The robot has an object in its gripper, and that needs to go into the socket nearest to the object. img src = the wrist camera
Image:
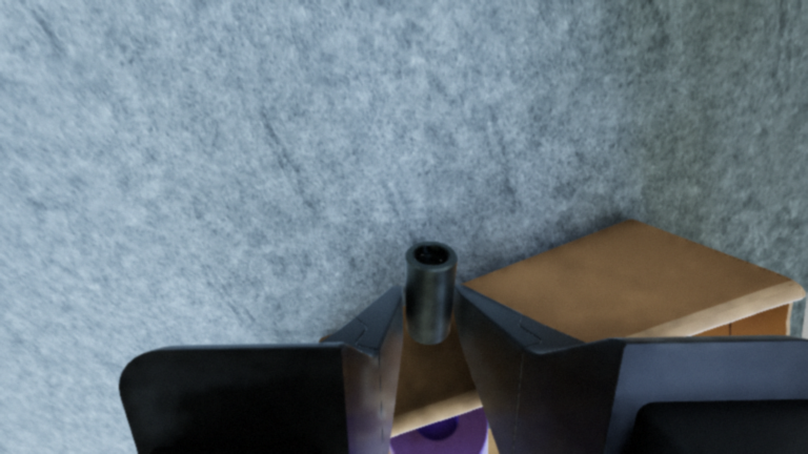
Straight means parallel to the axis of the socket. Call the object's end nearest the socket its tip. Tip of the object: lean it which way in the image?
Right
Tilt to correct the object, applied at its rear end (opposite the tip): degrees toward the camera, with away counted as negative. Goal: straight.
-8.7°
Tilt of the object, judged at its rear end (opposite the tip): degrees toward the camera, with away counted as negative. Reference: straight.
8.7°
